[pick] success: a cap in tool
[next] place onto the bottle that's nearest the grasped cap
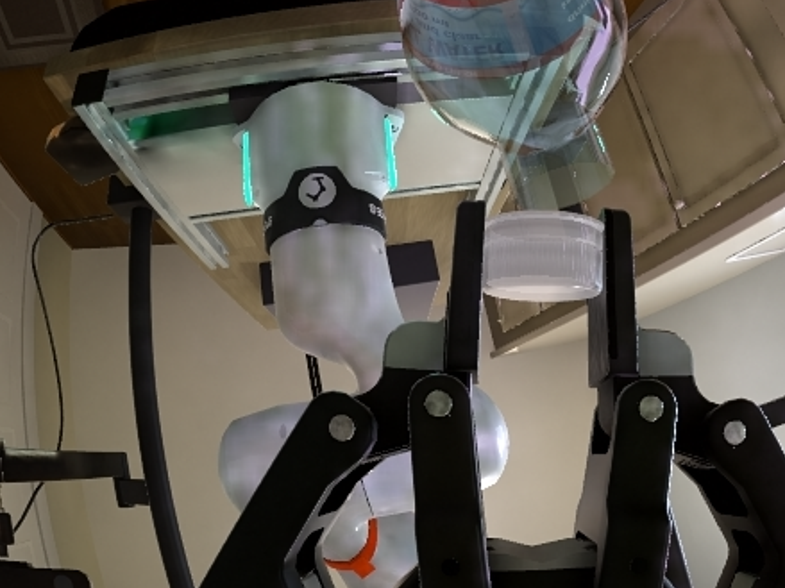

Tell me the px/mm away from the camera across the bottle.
1.6

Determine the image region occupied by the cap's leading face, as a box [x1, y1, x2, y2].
[479, 209, 605, 243]

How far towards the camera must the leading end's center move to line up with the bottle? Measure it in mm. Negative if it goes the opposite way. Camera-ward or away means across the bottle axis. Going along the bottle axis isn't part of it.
-1

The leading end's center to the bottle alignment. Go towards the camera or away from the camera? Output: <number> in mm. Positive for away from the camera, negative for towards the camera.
1

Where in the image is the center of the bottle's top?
[564, 188]

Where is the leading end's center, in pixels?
[542, 228]

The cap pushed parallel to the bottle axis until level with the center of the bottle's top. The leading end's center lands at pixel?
[533, 196]

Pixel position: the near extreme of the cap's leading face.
[534, 209]

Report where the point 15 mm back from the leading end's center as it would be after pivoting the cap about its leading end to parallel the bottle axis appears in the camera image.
[560, 291]

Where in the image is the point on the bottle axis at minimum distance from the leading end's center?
[574, 220]

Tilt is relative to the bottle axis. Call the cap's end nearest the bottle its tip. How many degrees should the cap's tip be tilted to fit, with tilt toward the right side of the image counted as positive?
-16°

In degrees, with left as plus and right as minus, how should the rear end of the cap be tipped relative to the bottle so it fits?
-16°

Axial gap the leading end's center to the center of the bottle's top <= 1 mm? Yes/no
No

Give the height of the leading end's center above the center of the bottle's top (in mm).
8 mm
